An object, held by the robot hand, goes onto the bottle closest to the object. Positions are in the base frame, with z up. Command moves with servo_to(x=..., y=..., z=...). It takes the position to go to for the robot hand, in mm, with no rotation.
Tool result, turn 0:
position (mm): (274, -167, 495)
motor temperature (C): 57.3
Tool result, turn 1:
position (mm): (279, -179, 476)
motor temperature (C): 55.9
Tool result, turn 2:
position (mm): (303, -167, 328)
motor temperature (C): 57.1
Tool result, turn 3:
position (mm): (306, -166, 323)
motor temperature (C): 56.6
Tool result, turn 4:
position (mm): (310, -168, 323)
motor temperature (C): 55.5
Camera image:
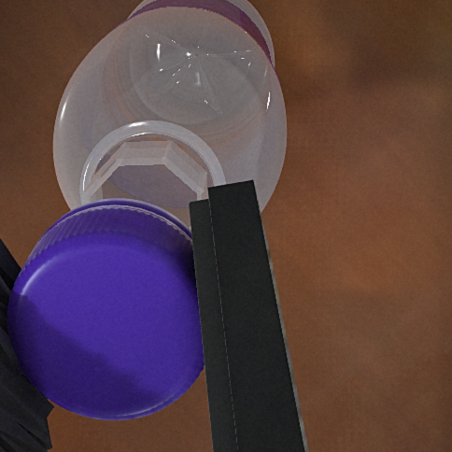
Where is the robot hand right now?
(310, -168, 323)
